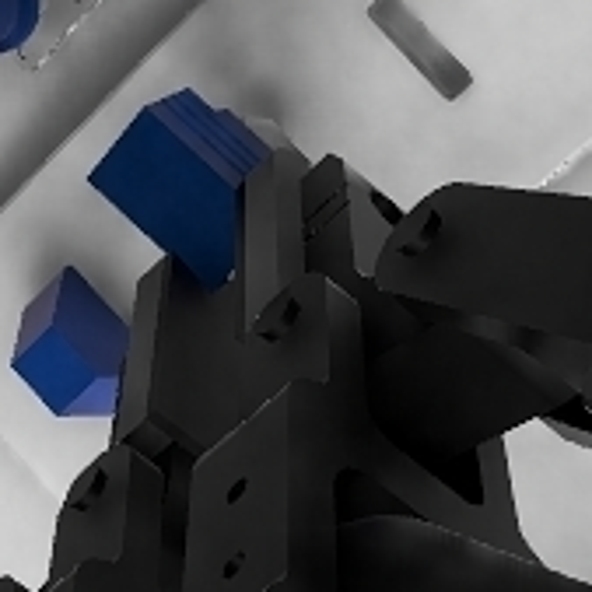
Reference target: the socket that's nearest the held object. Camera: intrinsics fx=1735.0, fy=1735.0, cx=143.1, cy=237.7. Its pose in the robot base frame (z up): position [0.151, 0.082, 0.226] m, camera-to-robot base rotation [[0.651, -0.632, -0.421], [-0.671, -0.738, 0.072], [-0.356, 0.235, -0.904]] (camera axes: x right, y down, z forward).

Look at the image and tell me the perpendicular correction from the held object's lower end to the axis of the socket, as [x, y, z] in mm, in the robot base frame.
[-1.0, -3.5, 0.0]
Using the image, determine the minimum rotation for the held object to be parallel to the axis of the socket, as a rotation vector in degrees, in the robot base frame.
[0, 0, 0]
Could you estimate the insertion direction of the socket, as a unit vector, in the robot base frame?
[0.00, 0.00, -1.00]
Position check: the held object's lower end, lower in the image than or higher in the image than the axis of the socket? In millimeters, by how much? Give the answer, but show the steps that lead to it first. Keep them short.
Leading end at (243, 161), socket at (273, 173)
Gap along the axis ≈ 8.3 mm
Pushed straight in, it lands at (261, 149)
Its miss has a component of 22.8 px toward the top of the picture
Scale that way ≈ 7.09 px/mm
Offset = 22.8 / 7.09 = 3.2 mm
Final answer: Higher, 3.2 mm
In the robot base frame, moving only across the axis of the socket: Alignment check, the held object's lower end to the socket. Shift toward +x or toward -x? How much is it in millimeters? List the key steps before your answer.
Move to the right ≈ 1.8 mm, along [0.70, -0.72, 0.00]
Move toward the bottom of the picture ≈ 3.2 mm, along [-0.72, -0.70, 0.00]
x: 1.8 × 0.7 + 3.2 × -0.72 = -1.0 mm
Final answer: -x, 1.0 mm
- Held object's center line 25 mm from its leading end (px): (180, 199)
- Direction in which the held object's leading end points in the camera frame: [0.36, -0.22, 0.91]
